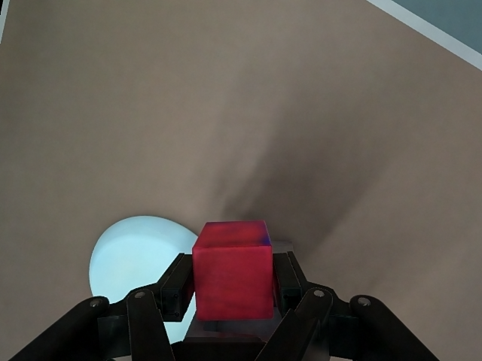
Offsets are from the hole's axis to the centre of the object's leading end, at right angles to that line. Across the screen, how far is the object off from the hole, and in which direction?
7.8 mm to the left

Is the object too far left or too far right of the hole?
left

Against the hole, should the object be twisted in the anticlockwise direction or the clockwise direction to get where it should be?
clockwise

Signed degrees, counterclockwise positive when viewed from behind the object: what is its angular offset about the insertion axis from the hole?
+7

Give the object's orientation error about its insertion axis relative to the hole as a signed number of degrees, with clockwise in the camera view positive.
-7°

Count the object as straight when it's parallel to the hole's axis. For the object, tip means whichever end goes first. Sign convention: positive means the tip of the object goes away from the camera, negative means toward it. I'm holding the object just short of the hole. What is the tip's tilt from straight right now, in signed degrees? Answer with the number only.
-5

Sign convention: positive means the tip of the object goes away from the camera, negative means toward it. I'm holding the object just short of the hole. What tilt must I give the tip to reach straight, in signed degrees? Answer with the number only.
5
